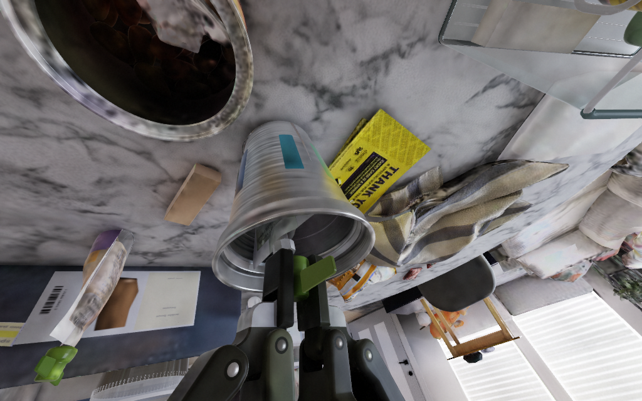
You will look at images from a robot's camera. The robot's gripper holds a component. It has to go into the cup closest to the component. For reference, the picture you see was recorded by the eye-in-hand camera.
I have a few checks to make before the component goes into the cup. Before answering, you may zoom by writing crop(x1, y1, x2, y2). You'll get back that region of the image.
crop(130, 21, 510, 401)
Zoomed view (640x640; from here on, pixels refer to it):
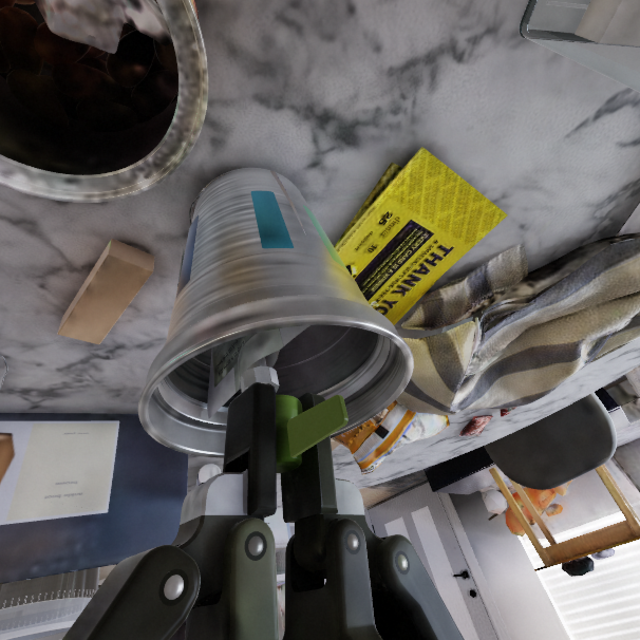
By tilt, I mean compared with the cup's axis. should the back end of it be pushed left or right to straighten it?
right
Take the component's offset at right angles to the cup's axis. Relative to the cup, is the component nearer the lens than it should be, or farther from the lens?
Nearer
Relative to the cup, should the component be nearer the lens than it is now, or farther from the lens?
Farther
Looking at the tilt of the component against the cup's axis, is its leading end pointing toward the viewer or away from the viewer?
Toward
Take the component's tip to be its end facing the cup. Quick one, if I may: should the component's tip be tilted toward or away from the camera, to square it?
Away
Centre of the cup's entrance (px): [287, 403]
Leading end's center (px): [275, 403]
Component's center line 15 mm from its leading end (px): [279, 445]
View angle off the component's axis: 64.8°
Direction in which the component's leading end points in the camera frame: [-0.17, -0.76, 0.63]
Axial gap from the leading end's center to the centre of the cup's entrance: 2.1 mm
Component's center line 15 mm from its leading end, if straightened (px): [282, 444]
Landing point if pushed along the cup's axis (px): [274, 397]
